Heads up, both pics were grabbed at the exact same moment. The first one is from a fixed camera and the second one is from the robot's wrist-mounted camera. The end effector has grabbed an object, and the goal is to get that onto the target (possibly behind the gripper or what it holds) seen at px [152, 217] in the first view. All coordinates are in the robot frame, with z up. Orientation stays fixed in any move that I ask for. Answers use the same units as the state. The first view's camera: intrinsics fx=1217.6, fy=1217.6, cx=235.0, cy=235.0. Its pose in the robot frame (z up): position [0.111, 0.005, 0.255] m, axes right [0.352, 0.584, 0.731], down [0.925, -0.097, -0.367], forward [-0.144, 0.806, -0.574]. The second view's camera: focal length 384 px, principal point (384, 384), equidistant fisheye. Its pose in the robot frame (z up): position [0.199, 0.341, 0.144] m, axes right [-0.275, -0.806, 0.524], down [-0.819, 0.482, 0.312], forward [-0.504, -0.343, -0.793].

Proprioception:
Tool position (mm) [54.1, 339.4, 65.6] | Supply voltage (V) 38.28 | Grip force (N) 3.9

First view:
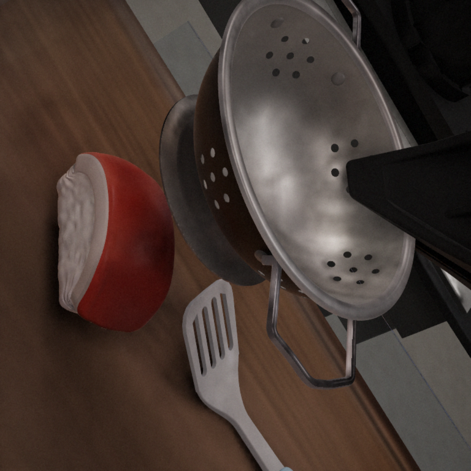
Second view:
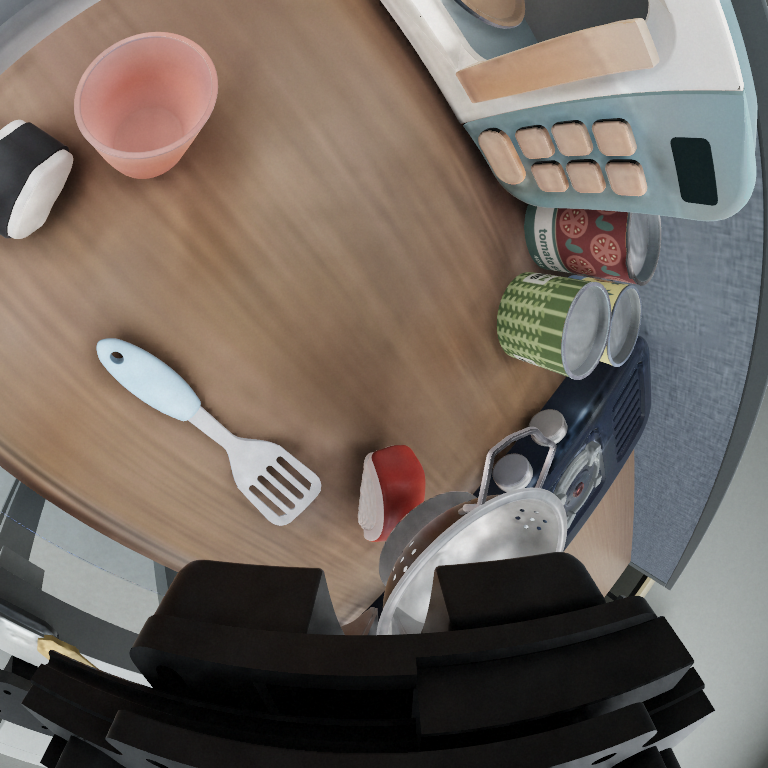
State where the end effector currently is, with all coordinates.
[54.1, 339.4, 65.6]
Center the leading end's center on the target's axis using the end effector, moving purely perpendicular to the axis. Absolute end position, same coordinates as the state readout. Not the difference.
[51.4, 338.8, 65.6]
